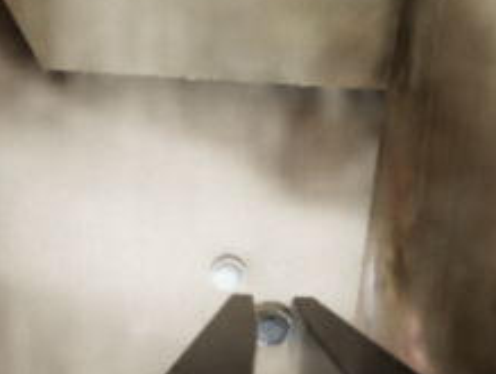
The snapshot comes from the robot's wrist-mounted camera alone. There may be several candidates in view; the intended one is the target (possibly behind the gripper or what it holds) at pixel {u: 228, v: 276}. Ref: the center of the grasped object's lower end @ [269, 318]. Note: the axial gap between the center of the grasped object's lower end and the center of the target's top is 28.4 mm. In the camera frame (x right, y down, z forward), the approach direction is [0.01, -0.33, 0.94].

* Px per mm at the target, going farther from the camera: 3.7
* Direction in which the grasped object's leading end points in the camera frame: [0.04, -0.42, 0.91]
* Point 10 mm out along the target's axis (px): [230, 296]
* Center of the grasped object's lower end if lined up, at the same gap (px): [234, 342]
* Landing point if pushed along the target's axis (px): [256, 256]

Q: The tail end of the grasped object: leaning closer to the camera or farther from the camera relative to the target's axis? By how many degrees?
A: Hard to tell from this view: probably between 17° closer and 15° farther. A closer look or another angle would help.

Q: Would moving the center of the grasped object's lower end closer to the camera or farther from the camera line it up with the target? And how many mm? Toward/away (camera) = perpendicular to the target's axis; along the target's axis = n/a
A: 4.1 mm farther

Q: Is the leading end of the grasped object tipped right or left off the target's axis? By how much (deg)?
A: Hard to tell from this view: somewhere between 24° left and 9° right. A closer look or another angle would help.

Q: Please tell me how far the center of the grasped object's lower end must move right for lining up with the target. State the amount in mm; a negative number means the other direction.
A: -7.4

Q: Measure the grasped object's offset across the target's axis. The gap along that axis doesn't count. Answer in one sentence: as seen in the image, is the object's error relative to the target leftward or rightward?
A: Its error is rightward.
